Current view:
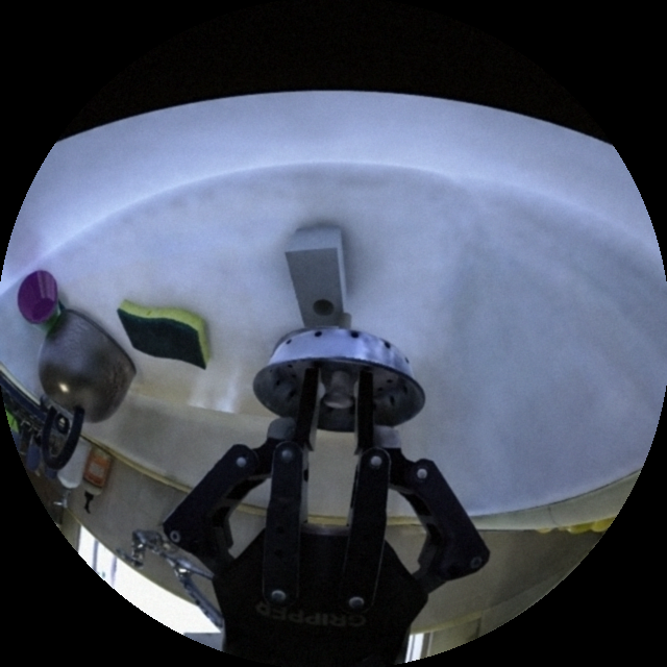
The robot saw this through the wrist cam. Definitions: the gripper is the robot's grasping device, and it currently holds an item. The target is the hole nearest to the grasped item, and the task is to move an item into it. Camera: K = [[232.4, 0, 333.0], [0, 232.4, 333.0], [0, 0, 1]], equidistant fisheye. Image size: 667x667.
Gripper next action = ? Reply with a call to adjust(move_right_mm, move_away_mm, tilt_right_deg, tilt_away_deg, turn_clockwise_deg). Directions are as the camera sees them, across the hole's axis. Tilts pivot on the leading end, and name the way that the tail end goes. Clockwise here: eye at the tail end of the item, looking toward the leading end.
adjust(-14.7, -3.1, 2, -1, 0)

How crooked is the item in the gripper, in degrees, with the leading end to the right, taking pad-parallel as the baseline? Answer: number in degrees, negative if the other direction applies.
1

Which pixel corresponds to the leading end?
(346, 315)

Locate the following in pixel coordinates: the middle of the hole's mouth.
(323, 307)

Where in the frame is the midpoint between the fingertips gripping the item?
(339, 379)

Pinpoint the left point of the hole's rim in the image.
(312, 306)

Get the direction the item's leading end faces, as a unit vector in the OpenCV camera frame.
[0.10, -0.75, 0.66]

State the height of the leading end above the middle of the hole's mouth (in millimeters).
2

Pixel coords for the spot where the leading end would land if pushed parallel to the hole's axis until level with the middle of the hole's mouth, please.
(346, 313)
